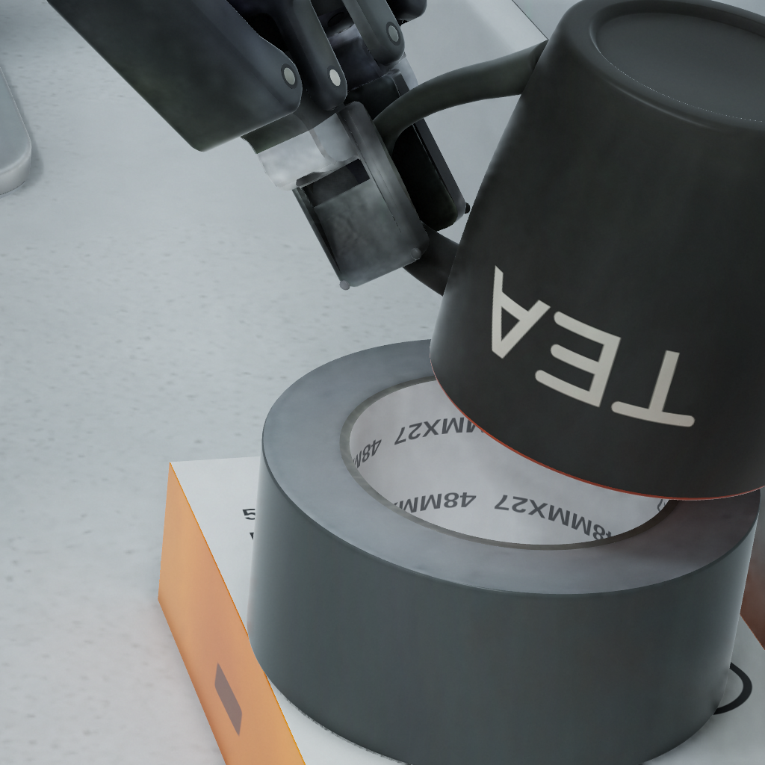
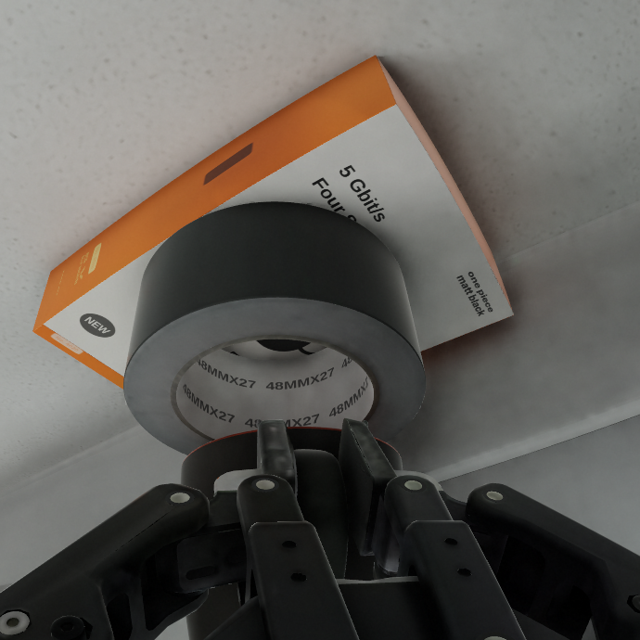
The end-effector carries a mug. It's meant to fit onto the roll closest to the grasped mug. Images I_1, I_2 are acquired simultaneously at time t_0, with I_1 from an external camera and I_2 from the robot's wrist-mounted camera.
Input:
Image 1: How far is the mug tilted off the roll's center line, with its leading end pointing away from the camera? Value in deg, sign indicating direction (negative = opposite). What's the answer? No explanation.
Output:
+1
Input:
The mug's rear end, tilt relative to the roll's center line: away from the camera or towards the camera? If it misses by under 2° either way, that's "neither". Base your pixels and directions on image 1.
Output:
neither
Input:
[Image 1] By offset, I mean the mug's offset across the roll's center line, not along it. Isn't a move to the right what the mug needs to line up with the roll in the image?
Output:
No
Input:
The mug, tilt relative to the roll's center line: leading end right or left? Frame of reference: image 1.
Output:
left
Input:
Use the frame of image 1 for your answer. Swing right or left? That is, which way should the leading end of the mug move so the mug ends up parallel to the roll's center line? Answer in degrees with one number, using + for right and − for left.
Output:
+7
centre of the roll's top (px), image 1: (512, 456)
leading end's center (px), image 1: (614, 393)
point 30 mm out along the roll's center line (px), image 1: (528, 342)
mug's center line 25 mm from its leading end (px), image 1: (643, 300)
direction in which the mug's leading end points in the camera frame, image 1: [-0.22, 0.84, 0.49]
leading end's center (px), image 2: (291, 470)
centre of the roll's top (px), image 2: (275, 402)
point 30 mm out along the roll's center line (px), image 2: (275, 472)
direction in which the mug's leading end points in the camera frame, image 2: [0.02, -0.91, 0.41]
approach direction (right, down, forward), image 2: [0.05, -0.85, 0.52]
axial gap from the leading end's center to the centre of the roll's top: 18.9 mm
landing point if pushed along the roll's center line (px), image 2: (290, 429)
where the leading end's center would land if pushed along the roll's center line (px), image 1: (603, 464)
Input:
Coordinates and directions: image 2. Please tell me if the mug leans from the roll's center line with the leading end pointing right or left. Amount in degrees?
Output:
0°
